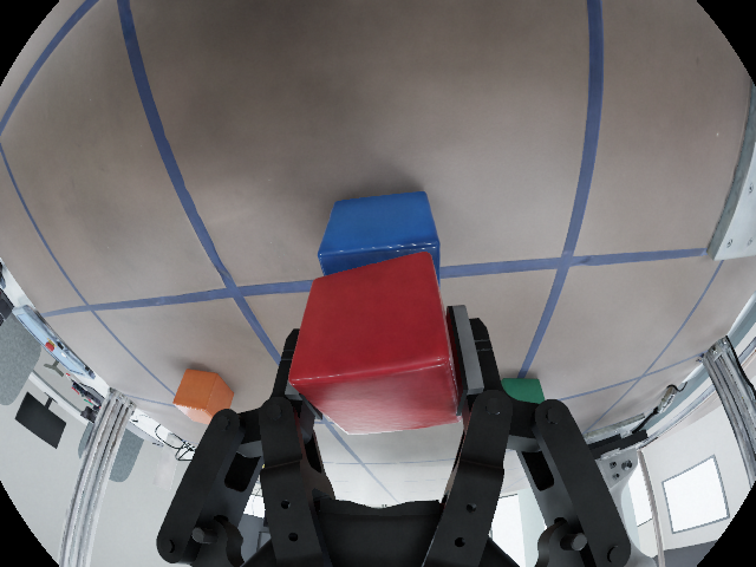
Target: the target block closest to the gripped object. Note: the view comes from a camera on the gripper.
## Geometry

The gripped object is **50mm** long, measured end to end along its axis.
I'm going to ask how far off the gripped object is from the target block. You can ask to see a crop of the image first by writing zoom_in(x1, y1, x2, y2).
zoom_in(260, 180, 560, 480)
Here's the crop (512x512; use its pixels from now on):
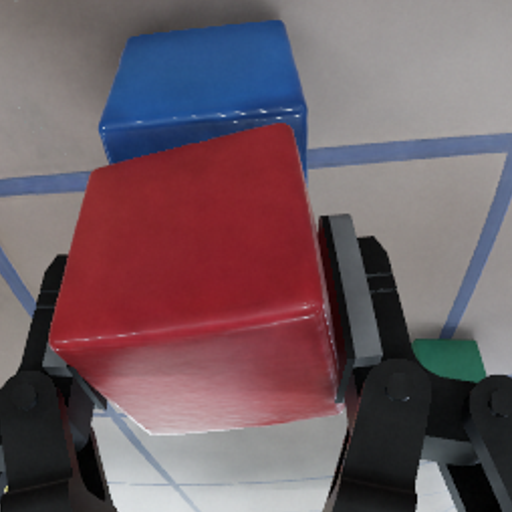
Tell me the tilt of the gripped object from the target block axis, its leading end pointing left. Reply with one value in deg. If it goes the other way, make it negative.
0
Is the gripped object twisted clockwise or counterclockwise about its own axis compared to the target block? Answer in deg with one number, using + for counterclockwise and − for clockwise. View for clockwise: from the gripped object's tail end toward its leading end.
10
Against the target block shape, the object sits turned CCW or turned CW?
CCW
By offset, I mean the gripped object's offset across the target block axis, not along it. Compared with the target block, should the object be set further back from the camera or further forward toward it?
Further forward
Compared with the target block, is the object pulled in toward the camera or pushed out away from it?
Pushed out
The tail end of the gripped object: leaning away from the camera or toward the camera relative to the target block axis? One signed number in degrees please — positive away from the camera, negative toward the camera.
0
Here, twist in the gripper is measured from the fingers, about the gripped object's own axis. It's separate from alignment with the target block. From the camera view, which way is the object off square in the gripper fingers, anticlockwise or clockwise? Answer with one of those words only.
anticlockwise
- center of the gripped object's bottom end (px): (214,212)
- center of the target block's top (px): (212,195)
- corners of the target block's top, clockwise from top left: (95,128), (307,106), (306,248), (140,261)
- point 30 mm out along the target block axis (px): (211,291)
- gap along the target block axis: 0.0022 m
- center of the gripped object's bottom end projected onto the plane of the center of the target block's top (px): (214,206)
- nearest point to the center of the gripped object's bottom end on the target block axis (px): (212,201)
